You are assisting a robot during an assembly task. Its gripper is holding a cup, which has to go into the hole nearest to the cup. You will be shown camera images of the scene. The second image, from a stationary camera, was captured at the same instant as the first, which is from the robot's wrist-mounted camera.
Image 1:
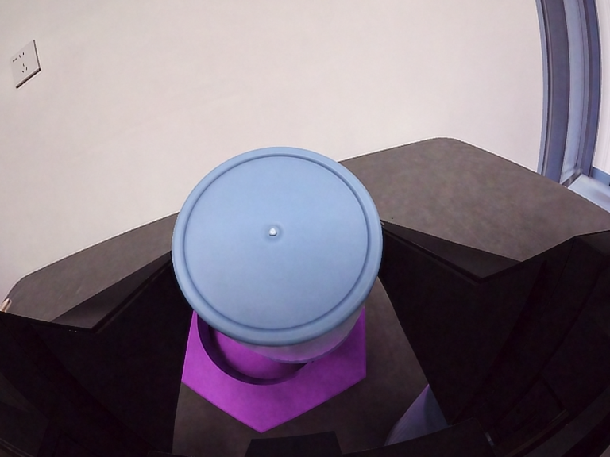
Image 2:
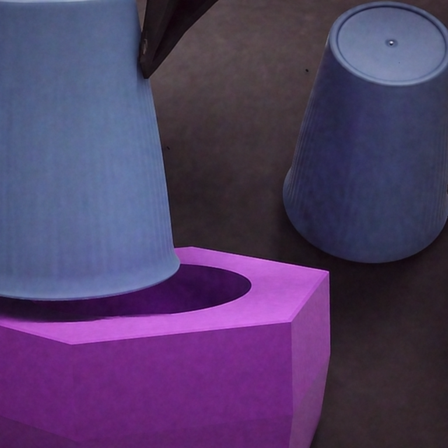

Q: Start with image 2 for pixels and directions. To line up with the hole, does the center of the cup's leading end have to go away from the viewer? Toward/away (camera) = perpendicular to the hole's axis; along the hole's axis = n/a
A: Yes
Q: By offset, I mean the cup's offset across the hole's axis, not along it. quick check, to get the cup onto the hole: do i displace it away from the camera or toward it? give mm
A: away from the camera, 6.7 mm
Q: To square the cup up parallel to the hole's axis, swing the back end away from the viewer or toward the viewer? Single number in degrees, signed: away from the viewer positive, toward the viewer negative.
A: 3
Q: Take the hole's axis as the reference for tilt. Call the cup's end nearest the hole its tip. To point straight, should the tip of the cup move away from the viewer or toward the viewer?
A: toward
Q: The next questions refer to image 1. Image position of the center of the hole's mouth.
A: (260, 319)
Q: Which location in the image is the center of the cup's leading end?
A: (293, 296)
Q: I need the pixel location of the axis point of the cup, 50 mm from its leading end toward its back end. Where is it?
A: (287, 280)
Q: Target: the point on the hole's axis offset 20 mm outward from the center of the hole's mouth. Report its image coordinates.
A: (255, 319)
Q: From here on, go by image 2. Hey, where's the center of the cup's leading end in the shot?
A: (73, 269)
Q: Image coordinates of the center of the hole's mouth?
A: (140, 287)
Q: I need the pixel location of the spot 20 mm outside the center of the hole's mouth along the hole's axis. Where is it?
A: (138, 239)
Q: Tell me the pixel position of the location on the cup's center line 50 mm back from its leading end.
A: (67, 145)
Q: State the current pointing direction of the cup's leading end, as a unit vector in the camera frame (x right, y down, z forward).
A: [0.02, 0.97, 0.24]
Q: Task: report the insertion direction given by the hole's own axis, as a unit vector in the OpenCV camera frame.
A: [0.03, 0.98, 0.19]
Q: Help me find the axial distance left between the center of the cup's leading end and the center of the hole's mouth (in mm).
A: 10.3 mm
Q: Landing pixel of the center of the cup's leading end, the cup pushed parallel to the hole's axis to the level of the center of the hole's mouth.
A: (74, 295)
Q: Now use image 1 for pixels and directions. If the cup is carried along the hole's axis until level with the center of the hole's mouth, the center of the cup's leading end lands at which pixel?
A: (294, 298)
